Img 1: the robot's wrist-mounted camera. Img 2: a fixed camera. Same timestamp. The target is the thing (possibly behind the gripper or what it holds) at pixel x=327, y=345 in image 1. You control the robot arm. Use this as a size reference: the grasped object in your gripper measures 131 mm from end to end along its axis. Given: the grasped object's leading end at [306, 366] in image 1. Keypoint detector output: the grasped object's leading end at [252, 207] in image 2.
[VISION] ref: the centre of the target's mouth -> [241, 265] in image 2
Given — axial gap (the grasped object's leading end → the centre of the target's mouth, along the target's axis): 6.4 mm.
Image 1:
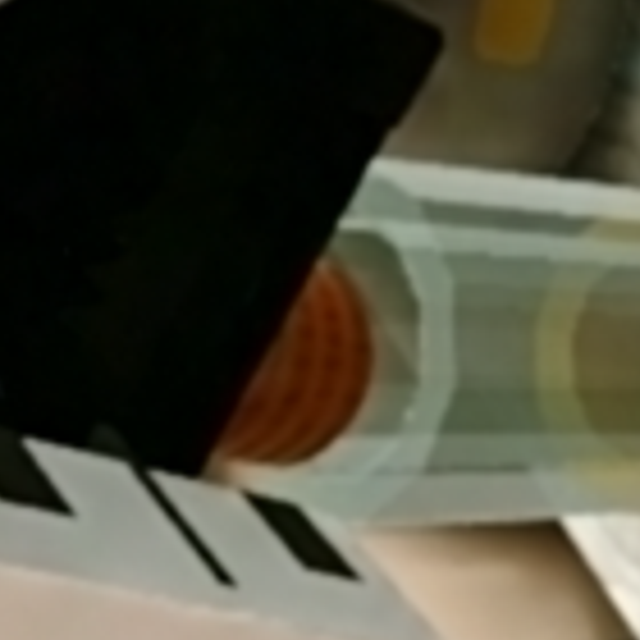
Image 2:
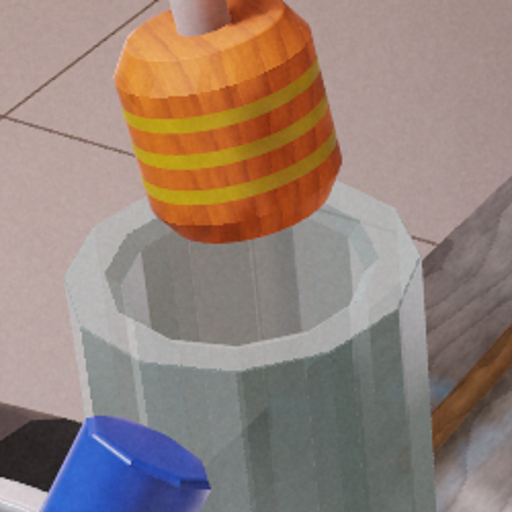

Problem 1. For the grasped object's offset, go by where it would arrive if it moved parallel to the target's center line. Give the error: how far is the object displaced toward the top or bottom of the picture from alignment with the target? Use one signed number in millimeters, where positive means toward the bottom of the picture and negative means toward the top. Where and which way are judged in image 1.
+2.7 mm
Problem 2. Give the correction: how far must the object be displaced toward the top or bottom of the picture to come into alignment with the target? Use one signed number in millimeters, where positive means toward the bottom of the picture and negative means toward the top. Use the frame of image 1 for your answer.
-2.7 mm
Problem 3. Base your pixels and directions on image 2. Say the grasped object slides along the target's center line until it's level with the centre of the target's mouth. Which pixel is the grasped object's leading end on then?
[256, 247]
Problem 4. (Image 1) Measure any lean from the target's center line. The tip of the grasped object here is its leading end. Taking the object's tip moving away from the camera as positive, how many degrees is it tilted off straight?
10°
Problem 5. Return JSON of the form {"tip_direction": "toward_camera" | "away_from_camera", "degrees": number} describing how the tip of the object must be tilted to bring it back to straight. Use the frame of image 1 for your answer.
{"tip_direction": "toward_camera", "degrees": 10}
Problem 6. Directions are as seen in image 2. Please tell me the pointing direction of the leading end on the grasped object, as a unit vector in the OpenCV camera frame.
[0.25, 0.86, 0.45]
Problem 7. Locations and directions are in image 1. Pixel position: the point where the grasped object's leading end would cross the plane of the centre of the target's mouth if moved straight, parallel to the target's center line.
[346, 367]
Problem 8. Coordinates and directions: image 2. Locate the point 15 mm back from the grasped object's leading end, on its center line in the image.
[225, 103]
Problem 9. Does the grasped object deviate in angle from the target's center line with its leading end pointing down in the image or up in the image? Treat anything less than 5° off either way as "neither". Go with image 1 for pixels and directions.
Down
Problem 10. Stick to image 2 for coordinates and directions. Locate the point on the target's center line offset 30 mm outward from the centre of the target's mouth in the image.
[219, 67]
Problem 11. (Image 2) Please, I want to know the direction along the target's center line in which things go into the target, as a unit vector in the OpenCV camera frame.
[0.10, 0.80, 0.59]
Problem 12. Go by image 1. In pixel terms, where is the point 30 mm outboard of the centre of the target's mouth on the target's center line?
[128, 338]
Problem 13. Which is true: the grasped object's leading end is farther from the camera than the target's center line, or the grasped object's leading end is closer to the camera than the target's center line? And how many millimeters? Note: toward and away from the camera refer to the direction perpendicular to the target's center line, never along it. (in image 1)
3.6 mm closer
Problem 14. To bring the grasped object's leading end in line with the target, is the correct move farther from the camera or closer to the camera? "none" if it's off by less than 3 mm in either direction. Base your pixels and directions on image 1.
Farther
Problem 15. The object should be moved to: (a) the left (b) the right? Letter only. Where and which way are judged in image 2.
a
